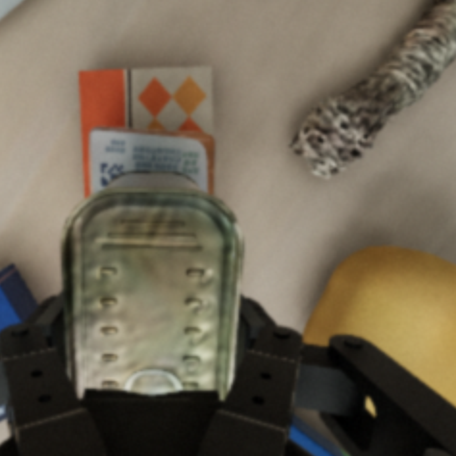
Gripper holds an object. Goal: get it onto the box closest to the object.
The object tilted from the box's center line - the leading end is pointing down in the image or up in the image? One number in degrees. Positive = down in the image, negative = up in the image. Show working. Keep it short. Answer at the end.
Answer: Leading end at [151, 262]
50 mm back along its center line: [151, 301]
If it were straight, that would be at [151, 286]
The difference has a component of 15.2 px down in the image
At about 2.39 px/mm, that's 15.2 / 2.39 = 6.4 mm
Its rear end leans asin(6.4 / 50) = 7° that way, so its leading end points up in the image
=> -7
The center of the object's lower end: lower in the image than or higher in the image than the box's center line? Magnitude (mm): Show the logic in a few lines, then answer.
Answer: Leading end at [151, 262], box at [151, 245]
Gap along the axis ≈ 62.3 mm
Pushed straight on, it lands at [151, 244]
Its miss has a component of 1.0 px up in the image
Scale that way ≈ 1.43 px/mm
Offset = 1.0 / 1.43 = 0.7 mm
=> Higher, 0.7 mm
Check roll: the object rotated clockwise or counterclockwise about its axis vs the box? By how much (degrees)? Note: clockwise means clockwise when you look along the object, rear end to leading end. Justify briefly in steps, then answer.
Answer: Across its leading end, its midline runs from [102, 261] to [200, 263]
Matched to the box, that would run from [102, 264] to [201, 260]
So it's rolled about 3° clockwise
=> Clockwise, 3°
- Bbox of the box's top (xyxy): [74, 64, 218, 404]
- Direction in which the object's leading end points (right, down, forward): [0.00, -0.27, 0.96]
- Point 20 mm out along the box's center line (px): [150, 250]
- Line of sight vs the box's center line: 9°
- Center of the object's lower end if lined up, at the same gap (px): [150, 263]
